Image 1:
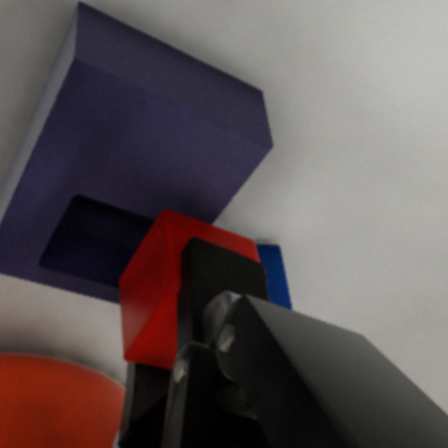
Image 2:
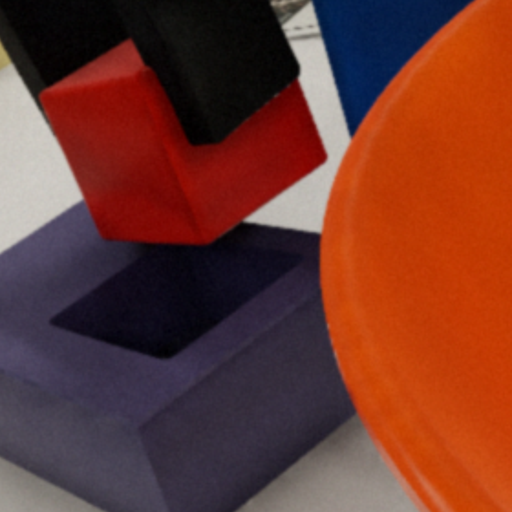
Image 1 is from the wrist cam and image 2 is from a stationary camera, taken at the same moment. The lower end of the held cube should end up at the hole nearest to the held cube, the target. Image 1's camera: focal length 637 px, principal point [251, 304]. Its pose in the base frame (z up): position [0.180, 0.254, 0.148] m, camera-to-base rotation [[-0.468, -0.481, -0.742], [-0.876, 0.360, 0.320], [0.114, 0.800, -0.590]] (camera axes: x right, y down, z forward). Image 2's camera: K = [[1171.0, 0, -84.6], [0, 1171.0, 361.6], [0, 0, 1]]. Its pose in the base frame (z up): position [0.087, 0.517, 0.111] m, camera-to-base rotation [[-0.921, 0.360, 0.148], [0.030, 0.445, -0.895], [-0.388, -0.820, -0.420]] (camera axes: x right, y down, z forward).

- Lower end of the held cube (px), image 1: [185, 259]
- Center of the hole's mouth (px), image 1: [108, 247]
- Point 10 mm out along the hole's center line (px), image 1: [107, 275]
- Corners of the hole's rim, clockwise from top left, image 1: [74, 192], [182, 229], [135, 292], [35, 265]
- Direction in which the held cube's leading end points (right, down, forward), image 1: [-0.17, -0.74, 0.66]
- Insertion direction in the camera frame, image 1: [-0.11, -0.80, 0.59]
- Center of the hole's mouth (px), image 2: [171, 291]
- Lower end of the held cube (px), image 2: [211, 203]
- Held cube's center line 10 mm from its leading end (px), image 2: [190, 151]
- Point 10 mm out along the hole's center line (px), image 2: [152, 238]
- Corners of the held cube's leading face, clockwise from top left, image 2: [99, 242], [215, 164], [333, 160], [206, 249]
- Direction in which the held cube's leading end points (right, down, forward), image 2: [0.44, 0.84, 0.33]
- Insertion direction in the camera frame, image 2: [0.39, 0.82, 0.42]
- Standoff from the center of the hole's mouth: 4 mm
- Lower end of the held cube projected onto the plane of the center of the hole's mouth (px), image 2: [218, 225]
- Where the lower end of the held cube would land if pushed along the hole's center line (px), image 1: [185, 248]
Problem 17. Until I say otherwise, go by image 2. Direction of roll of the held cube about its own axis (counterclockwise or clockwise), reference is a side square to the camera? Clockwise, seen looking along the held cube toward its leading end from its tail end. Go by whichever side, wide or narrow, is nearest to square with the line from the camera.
Counterclockwise
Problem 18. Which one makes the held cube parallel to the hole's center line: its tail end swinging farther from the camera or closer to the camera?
Closer
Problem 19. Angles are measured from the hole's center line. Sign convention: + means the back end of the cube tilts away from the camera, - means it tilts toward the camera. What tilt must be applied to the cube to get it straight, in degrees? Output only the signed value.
-5
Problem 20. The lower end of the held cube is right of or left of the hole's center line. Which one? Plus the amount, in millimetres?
11 mm right
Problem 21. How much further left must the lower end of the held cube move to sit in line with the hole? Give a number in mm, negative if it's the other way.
+11
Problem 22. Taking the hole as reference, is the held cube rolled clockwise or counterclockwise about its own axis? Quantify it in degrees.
1 degree clockwise
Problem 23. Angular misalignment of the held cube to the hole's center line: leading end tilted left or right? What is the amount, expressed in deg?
4 degrees right
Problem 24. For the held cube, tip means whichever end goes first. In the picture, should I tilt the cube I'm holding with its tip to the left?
Yes
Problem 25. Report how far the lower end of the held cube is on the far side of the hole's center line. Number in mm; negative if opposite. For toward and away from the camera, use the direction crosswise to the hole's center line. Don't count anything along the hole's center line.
+19
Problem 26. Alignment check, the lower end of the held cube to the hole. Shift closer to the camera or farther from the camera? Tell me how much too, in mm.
19 mm closer
